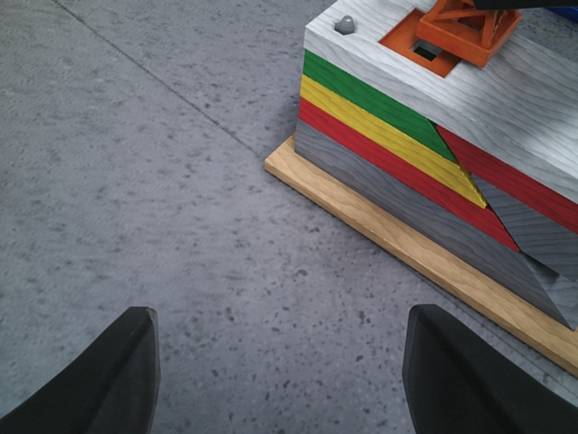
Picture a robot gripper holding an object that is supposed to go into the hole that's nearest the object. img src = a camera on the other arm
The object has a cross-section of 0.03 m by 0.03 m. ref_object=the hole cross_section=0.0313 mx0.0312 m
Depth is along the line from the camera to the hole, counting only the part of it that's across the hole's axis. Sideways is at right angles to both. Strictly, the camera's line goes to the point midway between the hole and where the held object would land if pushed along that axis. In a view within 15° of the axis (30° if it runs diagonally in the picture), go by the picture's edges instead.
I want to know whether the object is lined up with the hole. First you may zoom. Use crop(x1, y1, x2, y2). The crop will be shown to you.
crop(248, 0, 578, 330)
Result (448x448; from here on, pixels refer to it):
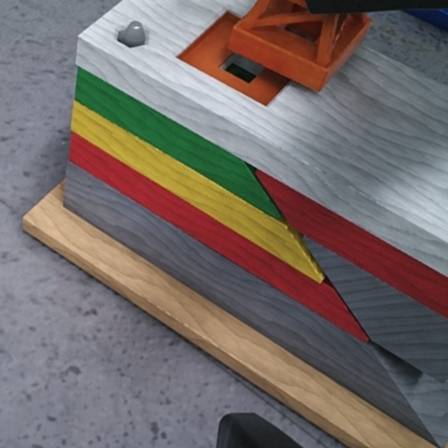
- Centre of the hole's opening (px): (247, 52)
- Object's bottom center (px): (295, 46)
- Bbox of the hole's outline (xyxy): [172, 4, 319, 106]
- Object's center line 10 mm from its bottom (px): (305, 16)
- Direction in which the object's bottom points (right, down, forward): [-0.03, 0.57, 0.82]
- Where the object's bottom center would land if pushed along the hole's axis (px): (293, 51)
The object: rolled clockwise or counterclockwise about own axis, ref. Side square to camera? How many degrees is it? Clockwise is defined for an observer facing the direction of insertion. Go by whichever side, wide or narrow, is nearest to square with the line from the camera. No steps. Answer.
Clockwise, 16°
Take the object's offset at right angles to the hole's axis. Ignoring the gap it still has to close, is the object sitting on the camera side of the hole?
No
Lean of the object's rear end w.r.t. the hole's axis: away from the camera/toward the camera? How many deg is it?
0°
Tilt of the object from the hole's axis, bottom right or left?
Right
